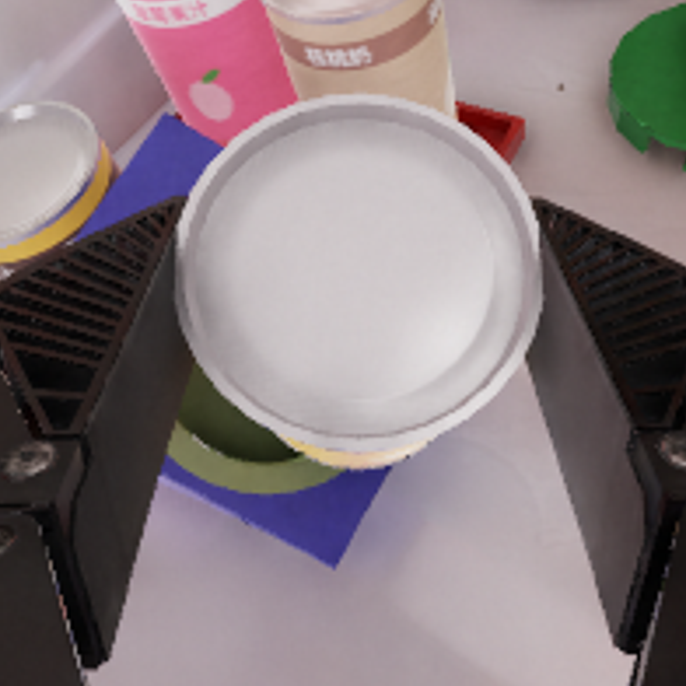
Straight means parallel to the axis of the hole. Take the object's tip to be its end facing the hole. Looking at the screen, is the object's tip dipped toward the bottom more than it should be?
Yes

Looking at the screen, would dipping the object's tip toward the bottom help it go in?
No

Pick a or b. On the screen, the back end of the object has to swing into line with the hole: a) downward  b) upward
a

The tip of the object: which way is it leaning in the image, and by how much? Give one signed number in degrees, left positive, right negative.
-9°

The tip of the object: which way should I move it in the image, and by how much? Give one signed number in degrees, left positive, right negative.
9°

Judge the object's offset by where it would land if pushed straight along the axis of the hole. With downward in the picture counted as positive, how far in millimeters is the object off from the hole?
+3.0 mm

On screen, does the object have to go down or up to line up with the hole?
Up

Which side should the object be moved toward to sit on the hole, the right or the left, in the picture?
left

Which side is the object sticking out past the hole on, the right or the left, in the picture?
right
